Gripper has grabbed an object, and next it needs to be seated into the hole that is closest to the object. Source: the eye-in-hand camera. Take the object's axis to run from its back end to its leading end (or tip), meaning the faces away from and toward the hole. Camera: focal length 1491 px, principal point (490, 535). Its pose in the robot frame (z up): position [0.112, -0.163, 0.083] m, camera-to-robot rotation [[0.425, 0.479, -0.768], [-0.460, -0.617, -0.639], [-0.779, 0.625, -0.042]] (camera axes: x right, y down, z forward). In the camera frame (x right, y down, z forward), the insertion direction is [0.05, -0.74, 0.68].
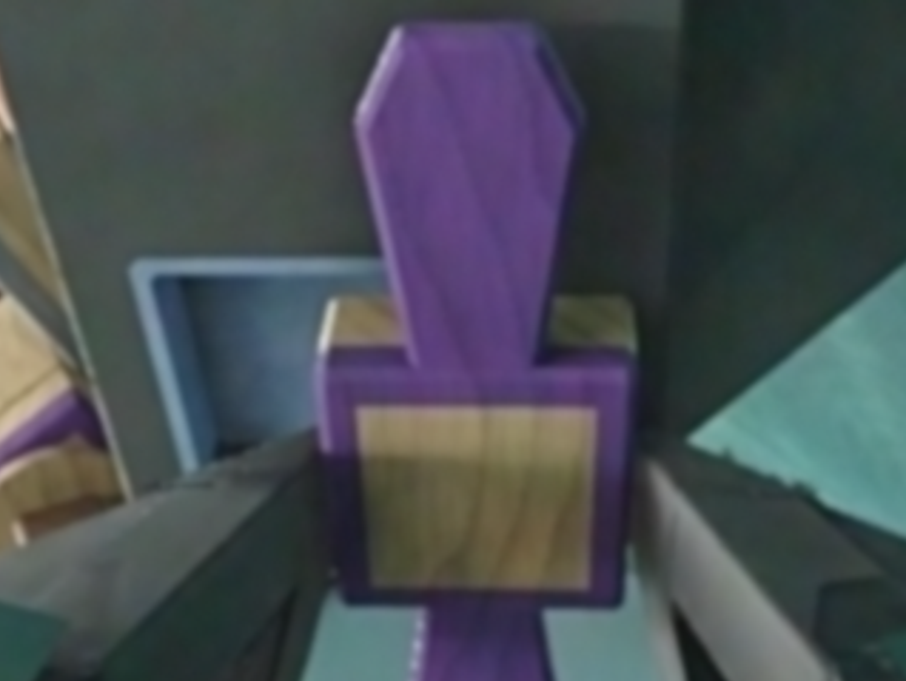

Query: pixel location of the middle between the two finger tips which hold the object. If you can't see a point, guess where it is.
(486, 426)
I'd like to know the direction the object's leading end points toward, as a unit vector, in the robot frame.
[-0.88, -0.12, -0.45]
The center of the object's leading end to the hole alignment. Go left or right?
Left
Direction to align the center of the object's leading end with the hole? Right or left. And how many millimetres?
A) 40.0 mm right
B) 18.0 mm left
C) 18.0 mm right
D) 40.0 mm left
B
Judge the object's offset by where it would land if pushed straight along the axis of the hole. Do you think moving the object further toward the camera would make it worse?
Yes
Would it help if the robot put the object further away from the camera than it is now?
Yes
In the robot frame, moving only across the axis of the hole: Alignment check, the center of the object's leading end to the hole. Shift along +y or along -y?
+y
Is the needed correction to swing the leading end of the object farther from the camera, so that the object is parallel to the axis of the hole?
No
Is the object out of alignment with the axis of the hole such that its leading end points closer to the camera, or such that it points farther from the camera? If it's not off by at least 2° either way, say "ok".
Farther
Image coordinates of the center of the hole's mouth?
(325, 393)
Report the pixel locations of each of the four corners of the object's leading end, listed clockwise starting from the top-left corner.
(330, 289), (632, 291), (619, 526), (352, 524)
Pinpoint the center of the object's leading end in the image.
(483, 415)
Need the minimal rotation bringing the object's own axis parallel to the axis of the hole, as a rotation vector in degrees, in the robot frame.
[4, -5, -6]
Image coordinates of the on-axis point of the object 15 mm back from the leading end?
(478, 497)
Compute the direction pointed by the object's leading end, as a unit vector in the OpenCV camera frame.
[0.03, -0.63, 0.77]
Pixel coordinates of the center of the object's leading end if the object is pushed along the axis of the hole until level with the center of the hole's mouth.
(485, 388)
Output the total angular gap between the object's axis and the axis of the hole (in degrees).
8°
